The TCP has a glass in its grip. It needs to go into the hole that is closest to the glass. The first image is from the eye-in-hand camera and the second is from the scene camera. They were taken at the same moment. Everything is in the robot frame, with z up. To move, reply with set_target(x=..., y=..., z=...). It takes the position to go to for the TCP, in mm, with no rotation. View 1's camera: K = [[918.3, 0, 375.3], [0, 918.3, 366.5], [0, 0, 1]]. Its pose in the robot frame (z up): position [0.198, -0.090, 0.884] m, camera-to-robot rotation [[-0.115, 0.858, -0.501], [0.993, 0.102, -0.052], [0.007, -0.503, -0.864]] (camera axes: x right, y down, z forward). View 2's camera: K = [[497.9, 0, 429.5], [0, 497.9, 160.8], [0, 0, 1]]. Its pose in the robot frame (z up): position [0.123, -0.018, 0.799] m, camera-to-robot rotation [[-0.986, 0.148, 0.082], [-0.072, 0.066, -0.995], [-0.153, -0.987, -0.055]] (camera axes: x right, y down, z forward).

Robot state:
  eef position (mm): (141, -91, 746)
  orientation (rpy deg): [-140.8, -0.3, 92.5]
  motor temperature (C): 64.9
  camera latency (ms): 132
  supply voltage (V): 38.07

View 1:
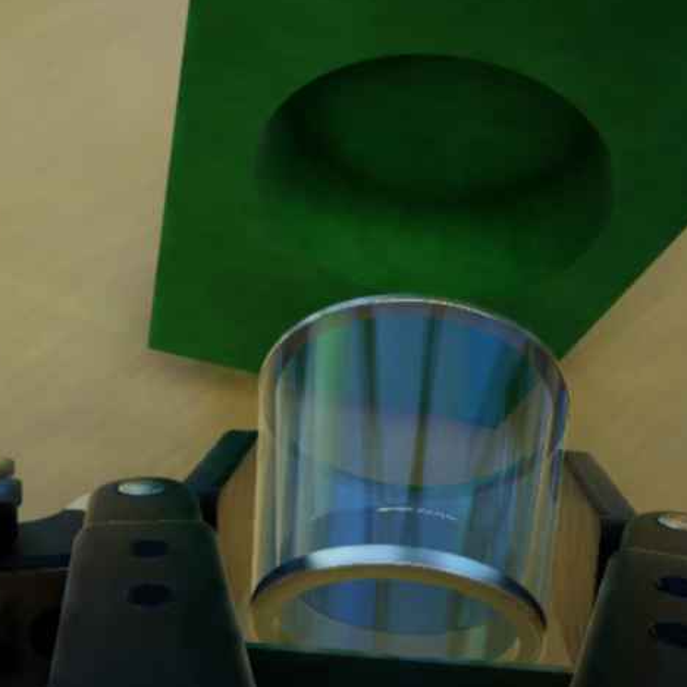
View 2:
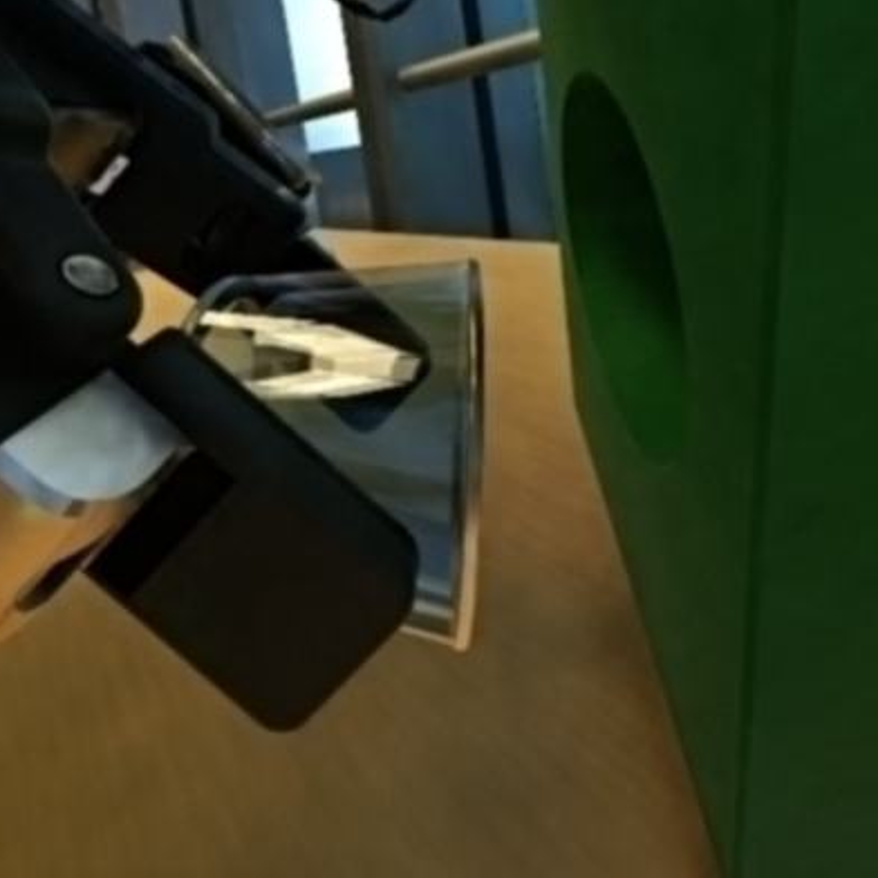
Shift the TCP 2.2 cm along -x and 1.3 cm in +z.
set_target(x=119, y=-91, z=759)
